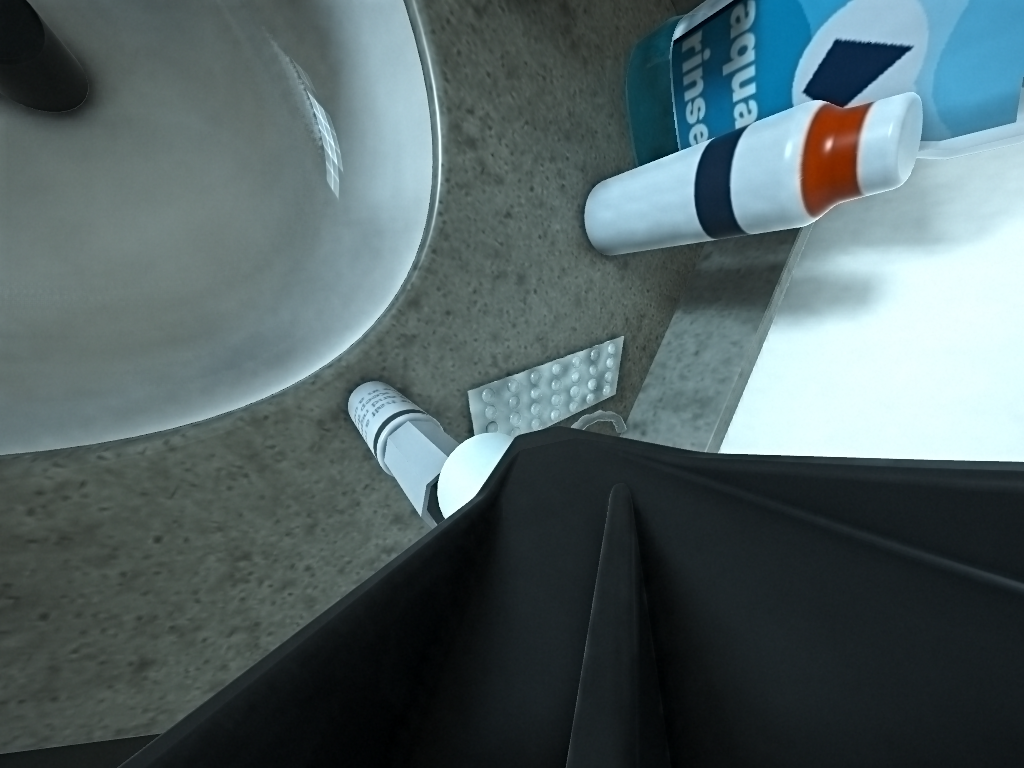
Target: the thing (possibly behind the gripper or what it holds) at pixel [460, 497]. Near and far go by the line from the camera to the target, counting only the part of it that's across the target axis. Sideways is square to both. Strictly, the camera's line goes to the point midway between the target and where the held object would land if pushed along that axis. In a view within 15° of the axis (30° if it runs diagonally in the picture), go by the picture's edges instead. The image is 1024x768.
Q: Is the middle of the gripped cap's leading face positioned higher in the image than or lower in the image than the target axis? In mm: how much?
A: Higher, 8.2 mm

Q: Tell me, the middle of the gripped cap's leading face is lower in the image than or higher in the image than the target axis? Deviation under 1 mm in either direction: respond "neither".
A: Higher

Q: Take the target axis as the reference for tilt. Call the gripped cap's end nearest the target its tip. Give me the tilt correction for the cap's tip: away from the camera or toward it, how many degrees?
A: Toward the camera, 6°
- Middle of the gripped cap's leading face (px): (484, 480)
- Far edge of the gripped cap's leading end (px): (512, 508)
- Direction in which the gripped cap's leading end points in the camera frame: [-0.49, -0.10, 0.86]
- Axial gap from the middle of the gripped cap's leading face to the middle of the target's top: 4.0 mm
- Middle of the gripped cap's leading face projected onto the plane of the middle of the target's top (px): (478, 475)
